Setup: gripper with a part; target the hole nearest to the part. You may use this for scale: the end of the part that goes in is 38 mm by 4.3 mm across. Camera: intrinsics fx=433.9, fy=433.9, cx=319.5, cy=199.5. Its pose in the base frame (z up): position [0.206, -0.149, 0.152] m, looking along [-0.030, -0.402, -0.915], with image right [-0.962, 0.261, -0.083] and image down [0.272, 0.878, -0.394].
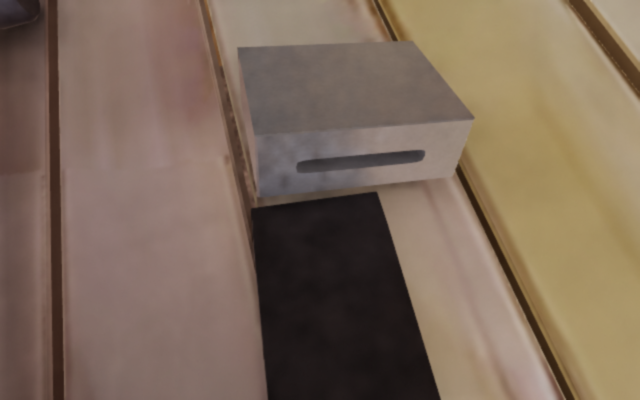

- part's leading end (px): (314, 200)
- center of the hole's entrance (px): (362, 161)
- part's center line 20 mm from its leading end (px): (325, 255)
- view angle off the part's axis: 49°
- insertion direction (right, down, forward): [-0.22, -0.70, 0.68]
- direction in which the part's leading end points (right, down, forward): [-0.16, -0.74, 0.65]
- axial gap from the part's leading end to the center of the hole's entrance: 1.6 mm
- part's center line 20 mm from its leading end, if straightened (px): (330, 252)
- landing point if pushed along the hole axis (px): (313, 196)
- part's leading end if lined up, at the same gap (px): (364, 165)
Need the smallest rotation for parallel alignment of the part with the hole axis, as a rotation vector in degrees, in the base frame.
[2, -1, 4]
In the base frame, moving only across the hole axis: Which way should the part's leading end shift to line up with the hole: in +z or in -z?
+z
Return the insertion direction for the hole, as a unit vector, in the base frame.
[0.00, -0.94, -0.33]
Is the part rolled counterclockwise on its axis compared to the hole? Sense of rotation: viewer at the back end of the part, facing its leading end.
yes
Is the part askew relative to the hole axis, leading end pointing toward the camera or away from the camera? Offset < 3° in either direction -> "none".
none
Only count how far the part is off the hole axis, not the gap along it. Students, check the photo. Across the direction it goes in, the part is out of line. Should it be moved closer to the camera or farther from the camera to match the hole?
Closer
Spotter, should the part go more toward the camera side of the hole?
Yes
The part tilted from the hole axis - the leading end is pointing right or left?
right
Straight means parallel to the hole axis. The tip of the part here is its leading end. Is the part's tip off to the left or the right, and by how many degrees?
The right, 4°
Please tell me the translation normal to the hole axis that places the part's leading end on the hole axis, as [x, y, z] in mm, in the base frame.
[-16.2, -2.8, 8.0]
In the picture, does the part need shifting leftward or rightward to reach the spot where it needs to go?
It needs shifting rightward.
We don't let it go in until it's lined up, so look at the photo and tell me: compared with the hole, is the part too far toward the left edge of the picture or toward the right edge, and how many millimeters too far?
Toward the left edge, 17.1 mm
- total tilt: 5°
